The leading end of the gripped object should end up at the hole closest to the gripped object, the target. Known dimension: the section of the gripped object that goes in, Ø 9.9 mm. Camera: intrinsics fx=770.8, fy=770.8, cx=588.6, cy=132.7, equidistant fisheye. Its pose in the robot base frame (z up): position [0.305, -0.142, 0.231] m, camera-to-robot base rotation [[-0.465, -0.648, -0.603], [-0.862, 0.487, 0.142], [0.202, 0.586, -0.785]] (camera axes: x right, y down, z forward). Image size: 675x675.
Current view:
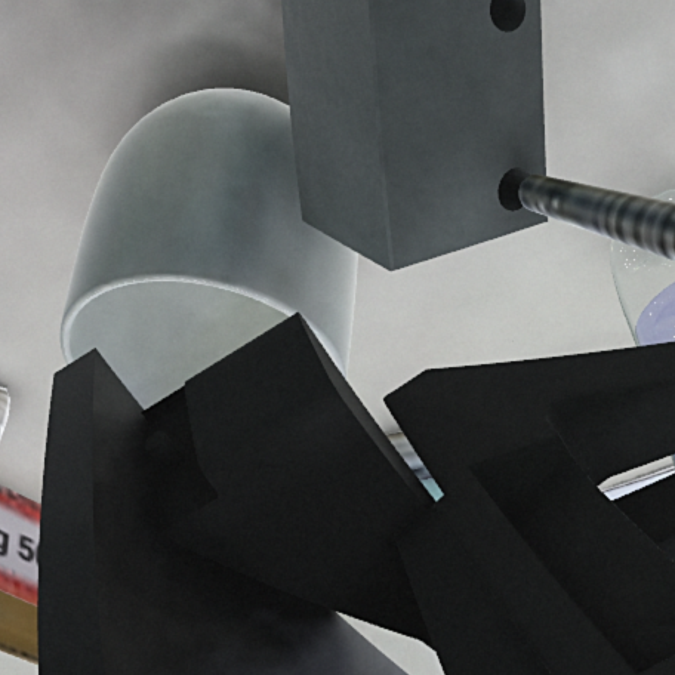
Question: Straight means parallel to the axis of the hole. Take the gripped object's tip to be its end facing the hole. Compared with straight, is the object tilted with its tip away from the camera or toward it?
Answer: It's tilted with its tip away from the camera.

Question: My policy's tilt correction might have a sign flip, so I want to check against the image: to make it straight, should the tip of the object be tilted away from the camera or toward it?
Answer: The tip should be tilted toward the camera.

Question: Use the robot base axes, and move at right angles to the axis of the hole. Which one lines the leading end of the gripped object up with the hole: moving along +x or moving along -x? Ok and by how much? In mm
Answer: 0 mm

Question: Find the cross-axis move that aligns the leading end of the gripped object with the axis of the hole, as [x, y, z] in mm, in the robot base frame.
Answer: [-0.2, 0.4, 0.4]

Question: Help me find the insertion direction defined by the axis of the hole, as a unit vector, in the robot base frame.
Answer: [0.00, 0.64, -0.77]

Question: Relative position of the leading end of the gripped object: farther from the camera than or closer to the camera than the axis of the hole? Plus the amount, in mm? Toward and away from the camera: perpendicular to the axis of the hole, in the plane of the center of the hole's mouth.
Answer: 0 mm
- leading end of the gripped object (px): (530, 191)
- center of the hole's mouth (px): (515, 189)
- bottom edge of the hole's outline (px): (508, 210)
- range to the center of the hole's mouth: 18.4 cm
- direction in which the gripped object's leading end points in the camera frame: [-0.65, -0.11, 0.75]
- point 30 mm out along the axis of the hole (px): (605, 216)

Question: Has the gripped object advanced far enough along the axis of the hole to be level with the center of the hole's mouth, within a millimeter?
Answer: no
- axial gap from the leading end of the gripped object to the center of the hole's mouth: 5 mm
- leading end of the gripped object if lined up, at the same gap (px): (529, 193)
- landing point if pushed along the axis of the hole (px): (516, 186)
